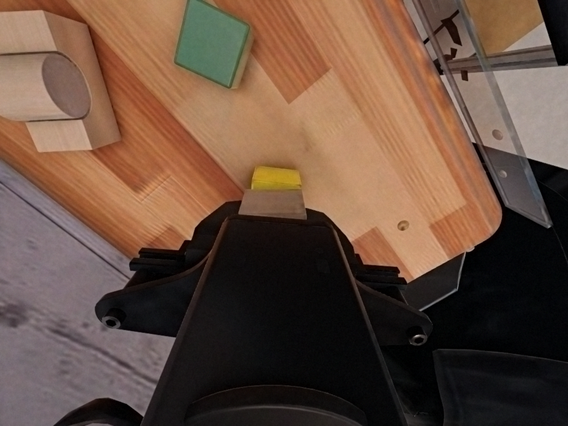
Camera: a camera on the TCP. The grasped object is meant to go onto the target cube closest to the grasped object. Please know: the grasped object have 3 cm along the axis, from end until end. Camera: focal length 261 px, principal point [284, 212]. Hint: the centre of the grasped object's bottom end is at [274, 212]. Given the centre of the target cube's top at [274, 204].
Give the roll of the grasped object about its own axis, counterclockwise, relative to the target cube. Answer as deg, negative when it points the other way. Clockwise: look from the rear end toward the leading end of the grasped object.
7
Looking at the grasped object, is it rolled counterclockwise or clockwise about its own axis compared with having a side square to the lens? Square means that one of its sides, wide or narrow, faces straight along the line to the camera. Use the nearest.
Counterclockwise
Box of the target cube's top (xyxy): [248, 179, 302, 228]
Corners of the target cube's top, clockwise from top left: [251, 179], [302, 184], [295, 228], [248, 223]
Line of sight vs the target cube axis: 24 deg
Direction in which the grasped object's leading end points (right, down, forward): [-0.01, -0.46, 0.89]
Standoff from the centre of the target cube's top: 11.7 mm
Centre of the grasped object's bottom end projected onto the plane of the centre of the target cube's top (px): [274, 204]
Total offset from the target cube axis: 0.4 mm
